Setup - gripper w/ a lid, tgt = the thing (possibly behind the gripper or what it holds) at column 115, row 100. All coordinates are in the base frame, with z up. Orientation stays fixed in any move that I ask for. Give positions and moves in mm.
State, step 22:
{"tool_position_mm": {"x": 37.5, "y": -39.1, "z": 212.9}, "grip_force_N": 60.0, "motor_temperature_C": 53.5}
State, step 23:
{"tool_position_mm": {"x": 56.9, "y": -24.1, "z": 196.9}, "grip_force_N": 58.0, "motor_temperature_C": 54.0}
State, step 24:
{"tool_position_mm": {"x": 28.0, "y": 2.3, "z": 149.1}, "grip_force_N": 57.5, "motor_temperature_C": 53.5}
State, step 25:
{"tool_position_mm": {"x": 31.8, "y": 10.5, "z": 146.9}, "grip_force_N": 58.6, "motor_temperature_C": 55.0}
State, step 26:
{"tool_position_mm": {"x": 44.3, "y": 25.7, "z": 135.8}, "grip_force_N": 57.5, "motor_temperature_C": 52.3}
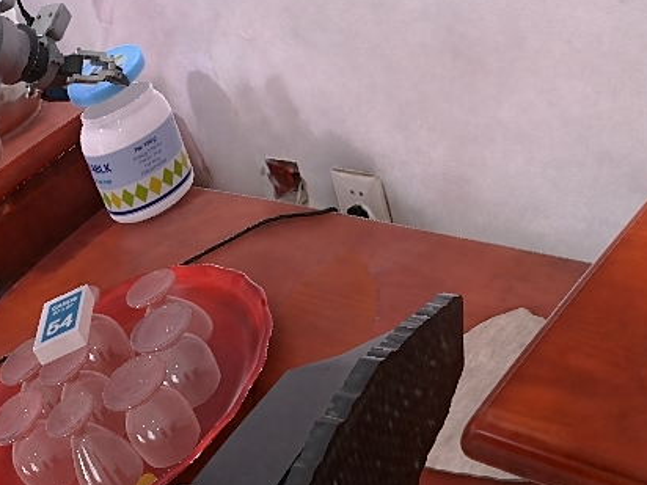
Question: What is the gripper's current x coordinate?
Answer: 44.3 mm
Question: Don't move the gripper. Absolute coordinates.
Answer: {"x": 44.3, "y": 25.7, "z": 135.8}
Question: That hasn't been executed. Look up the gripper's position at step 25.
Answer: {"x": 31.8, "y": 10.5, "z": 146.9}
